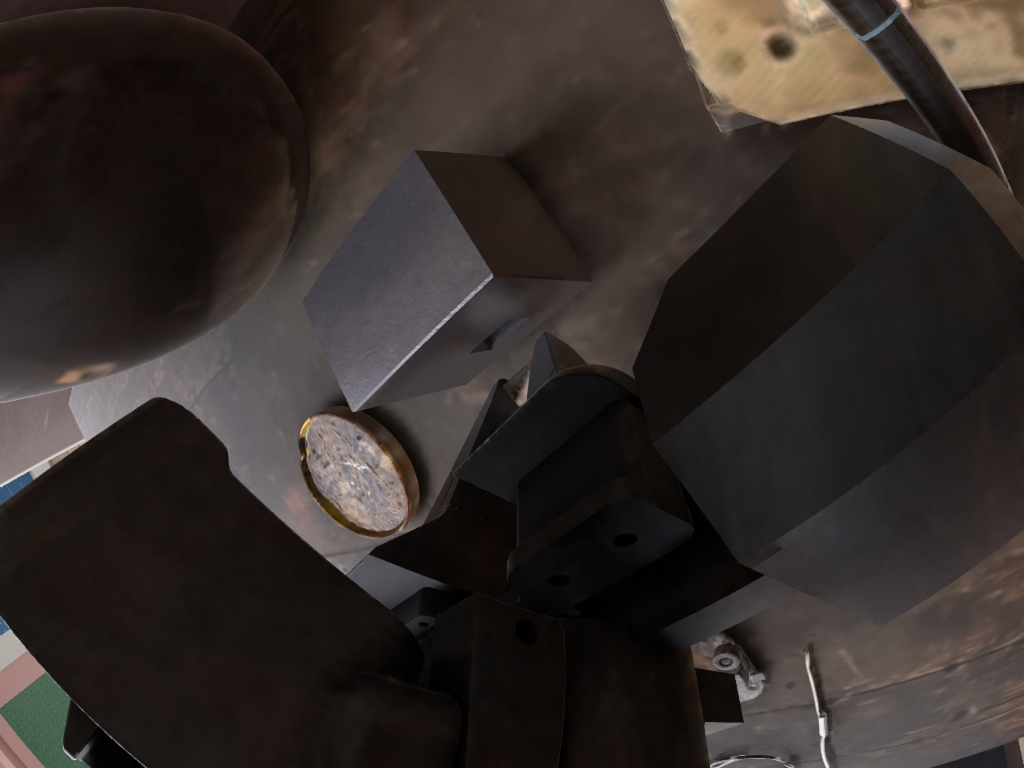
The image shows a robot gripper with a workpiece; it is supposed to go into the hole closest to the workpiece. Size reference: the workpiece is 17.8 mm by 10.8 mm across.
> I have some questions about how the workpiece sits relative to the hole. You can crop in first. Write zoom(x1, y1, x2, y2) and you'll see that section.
zoom(440, 300, 570, 430)
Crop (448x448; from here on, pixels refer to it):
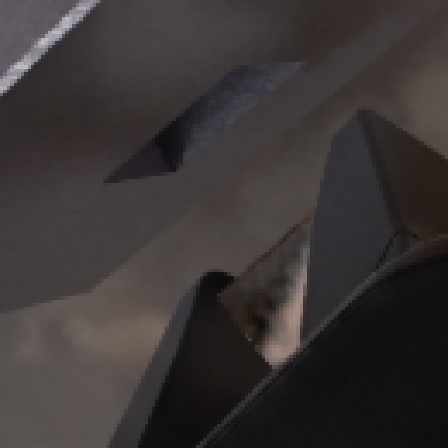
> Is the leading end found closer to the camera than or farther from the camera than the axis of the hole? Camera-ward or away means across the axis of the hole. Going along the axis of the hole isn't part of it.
closer
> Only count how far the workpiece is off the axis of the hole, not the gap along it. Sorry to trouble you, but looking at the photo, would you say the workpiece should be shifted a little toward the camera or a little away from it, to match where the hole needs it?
away
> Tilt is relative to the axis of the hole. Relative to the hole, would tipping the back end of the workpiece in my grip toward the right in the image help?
No
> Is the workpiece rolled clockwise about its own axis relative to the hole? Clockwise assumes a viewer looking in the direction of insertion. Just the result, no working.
yes
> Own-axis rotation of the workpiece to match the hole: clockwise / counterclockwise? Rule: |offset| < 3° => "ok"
counterclockwise
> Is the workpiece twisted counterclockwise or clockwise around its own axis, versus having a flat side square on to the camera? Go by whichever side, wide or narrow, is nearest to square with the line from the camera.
counterclockwise
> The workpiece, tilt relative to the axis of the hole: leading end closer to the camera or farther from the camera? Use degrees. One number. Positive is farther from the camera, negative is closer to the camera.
-3
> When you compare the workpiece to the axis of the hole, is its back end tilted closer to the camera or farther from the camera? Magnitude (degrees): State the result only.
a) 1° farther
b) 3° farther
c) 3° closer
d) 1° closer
b
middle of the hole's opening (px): [203, 122]
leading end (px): [309, 225]
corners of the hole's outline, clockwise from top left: [98, 184], [235, 66], [307, 60], [174, 172]
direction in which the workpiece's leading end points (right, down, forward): [-0.61, -0.78, 0.12]
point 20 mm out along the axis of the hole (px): [315, 312]
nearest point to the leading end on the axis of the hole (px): [278, 249]
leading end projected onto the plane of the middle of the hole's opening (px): [232, 97]
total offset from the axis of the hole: 4.1 mm
